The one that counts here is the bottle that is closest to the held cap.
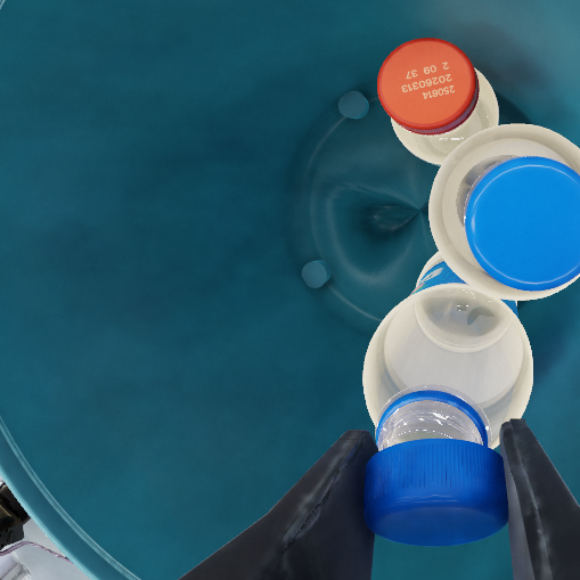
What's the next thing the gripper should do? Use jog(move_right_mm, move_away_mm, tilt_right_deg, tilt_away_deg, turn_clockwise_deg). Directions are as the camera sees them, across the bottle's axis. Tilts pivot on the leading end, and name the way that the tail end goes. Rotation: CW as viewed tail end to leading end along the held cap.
jog(-2.5, 8.1, -12, -28, 0)

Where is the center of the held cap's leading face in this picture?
[436, 472]

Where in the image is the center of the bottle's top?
[425, 470]

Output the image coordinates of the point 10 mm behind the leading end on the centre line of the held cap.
[437, 515]

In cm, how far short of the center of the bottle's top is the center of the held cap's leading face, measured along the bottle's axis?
1.1 cm

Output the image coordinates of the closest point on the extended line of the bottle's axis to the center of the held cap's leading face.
[418, 498]

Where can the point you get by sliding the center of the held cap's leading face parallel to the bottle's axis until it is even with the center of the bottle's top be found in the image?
[441, 445]

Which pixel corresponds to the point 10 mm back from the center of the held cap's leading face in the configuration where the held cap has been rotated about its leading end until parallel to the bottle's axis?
[430, 500]
